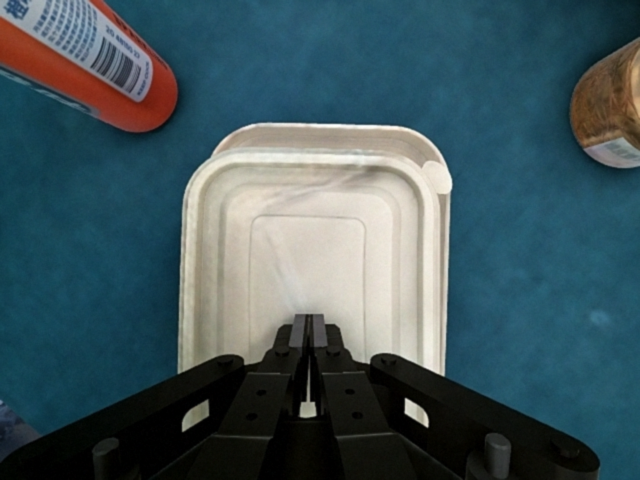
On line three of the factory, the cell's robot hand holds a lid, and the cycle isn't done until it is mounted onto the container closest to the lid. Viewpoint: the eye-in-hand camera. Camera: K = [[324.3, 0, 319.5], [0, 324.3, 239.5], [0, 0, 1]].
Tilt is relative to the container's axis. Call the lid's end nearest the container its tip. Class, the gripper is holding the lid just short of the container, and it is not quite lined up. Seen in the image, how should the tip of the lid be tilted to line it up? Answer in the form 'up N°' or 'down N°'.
up 3°

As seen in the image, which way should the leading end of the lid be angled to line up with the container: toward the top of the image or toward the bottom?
top

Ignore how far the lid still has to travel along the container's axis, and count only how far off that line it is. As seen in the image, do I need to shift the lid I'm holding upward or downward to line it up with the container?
upward

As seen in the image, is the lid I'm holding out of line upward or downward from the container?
downward

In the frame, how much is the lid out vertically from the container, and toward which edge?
14.3 mm, toward the bottom edge

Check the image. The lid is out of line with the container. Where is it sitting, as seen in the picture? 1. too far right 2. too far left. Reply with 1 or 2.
2

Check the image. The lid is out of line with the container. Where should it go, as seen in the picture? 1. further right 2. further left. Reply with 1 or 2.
1
